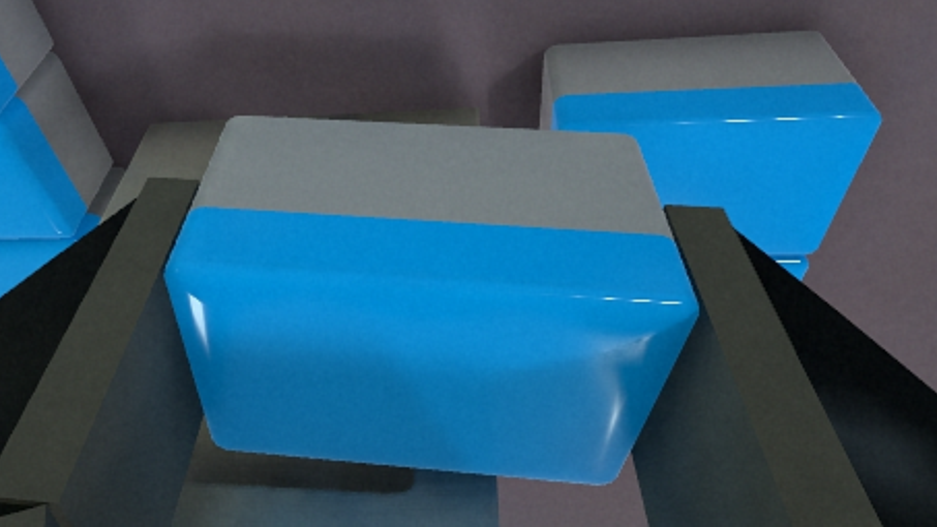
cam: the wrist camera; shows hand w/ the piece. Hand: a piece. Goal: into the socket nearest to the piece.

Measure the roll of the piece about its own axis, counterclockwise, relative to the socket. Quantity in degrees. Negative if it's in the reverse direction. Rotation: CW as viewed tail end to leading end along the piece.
1
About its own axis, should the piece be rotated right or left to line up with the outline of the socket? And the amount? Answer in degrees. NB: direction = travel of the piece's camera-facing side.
1° left
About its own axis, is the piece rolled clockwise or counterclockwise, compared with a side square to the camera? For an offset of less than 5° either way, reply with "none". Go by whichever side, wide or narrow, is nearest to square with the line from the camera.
none
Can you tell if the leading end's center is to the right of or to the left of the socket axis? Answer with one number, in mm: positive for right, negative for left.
23.3
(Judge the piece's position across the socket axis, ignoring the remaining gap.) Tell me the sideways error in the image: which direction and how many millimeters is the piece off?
Right, 23.3 mm
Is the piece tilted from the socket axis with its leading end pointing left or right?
left
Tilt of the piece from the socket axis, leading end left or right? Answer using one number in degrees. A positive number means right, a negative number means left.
-8
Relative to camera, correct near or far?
Far
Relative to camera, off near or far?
Near
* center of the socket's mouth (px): (250, 391)
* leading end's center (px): (411, 379)
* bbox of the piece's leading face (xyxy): [213, 293, 613, 492]
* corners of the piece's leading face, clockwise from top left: (257, 293), (578, 316), (613, 492), (213, 453)
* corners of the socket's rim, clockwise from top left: (128, 313), (420, 315), (413, 496), (60, 474)
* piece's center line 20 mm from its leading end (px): (417, 288)
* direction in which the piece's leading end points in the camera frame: [0.02, 0.78, 0.63]
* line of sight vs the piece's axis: 32°
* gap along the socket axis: 7.1 mm
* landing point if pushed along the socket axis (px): (415, 403)
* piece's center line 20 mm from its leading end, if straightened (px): (396, 295)
